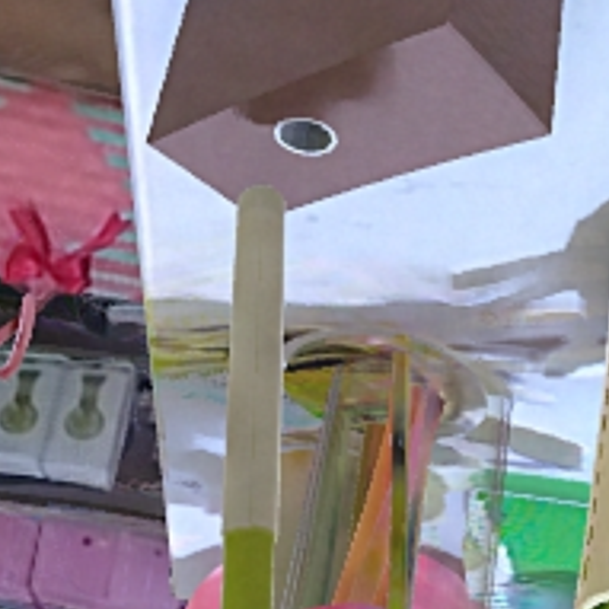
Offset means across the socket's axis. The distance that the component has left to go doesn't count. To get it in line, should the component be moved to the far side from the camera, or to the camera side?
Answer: To the far side from the camera, 5.6 mm.
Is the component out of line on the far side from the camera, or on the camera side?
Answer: On the camera side, 5.6 mm.
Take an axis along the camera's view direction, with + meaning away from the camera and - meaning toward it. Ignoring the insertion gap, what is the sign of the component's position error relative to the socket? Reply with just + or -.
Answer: -
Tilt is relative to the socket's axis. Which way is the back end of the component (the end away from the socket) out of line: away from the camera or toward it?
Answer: Toward it
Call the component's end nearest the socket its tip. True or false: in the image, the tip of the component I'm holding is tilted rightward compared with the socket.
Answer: False
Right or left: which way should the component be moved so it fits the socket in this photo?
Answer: right
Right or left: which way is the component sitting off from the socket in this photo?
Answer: left
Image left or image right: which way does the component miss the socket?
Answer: Image left
